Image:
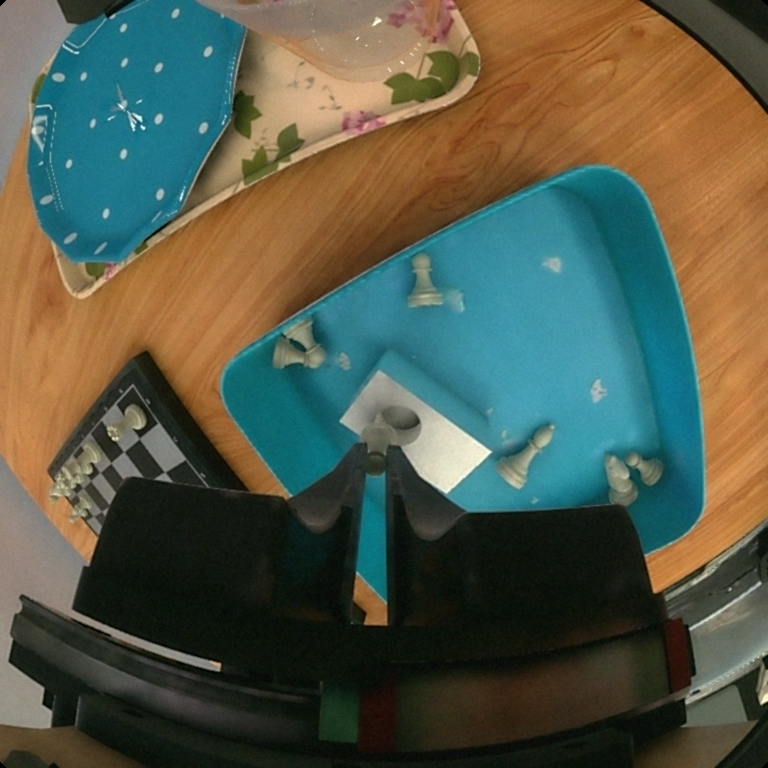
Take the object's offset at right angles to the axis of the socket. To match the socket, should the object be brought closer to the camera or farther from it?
Closer
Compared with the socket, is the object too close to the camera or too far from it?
Too far
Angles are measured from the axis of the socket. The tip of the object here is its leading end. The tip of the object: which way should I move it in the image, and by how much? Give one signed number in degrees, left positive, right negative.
-7°
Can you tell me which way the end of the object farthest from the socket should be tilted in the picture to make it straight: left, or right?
Left
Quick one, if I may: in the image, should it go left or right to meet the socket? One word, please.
right
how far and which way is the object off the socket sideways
6.3 mm left
